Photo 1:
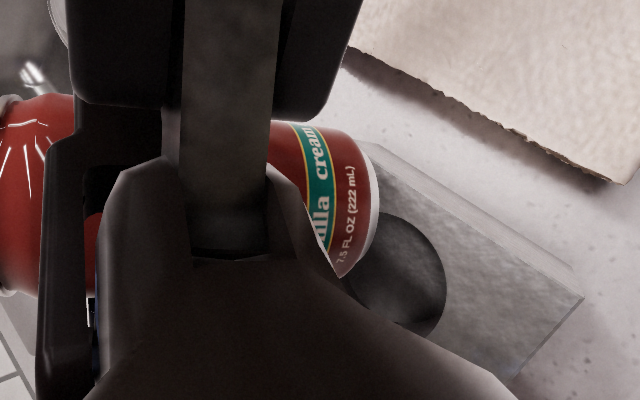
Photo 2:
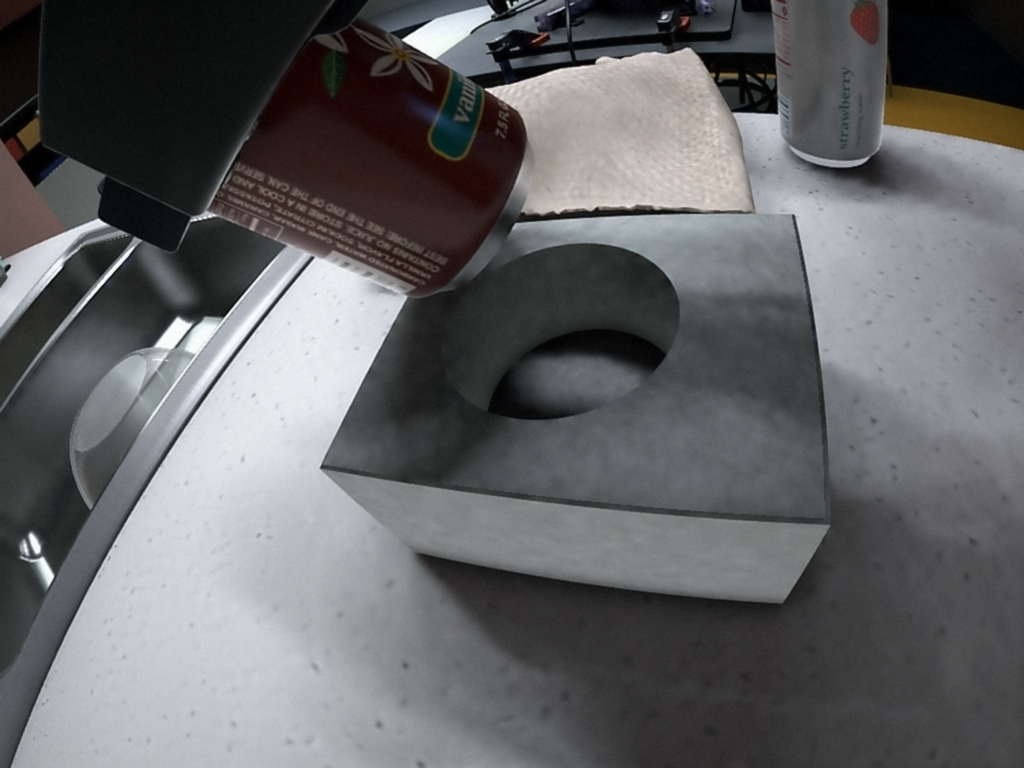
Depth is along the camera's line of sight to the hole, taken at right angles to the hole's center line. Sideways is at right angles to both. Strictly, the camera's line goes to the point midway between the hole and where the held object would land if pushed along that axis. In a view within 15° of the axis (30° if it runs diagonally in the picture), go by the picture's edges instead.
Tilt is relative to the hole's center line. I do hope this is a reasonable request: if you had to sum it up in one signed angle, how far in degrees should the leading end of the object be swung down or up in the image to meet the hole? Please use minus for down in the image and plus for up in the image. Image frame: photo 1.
+17.7°
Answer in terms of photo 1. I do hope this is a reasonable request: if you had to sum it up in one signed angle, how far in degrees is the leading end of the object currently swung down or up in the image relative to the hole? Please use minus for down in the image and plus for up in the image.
-17.7°
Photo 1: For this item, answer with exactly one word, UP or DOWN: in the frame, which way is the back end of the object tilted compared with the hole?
UP
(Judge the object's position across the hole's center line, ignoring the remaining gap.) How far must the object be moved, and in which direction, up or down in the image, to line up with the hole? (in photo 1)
32.7 mm down
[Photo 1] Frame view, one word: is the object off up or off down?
up
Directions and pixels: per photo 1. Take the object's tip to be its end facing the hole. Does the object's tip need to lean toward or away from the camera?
It needs to lean away from the camera.
